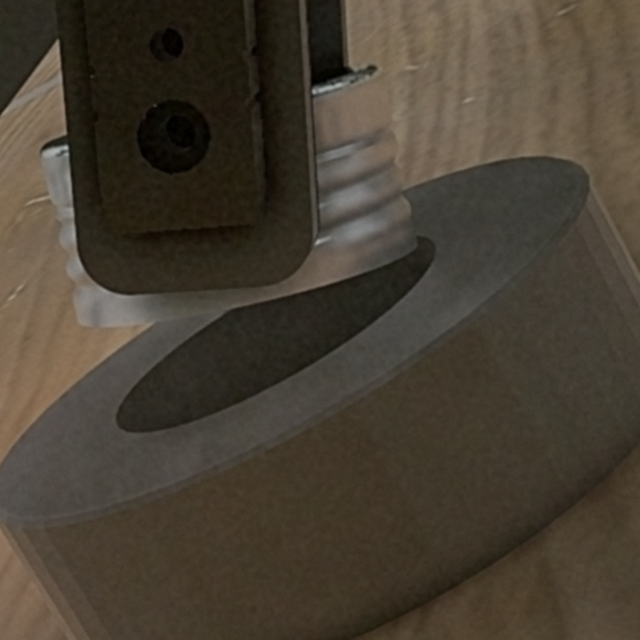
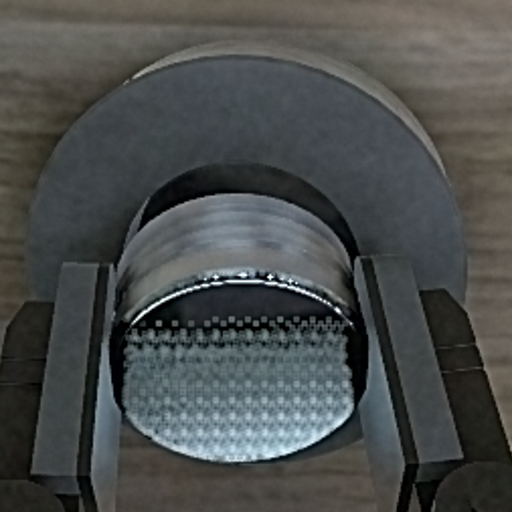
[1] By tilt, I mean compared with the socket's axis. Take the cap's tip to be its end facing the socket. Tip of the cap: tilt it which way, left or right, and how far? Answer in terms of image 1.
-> 17° to the right
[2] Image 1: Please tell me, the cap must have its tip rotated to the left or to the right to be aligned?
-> To the right.
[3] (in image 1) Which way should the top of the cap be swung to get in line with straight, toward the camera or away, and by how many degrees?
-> Toward the camera, 5°
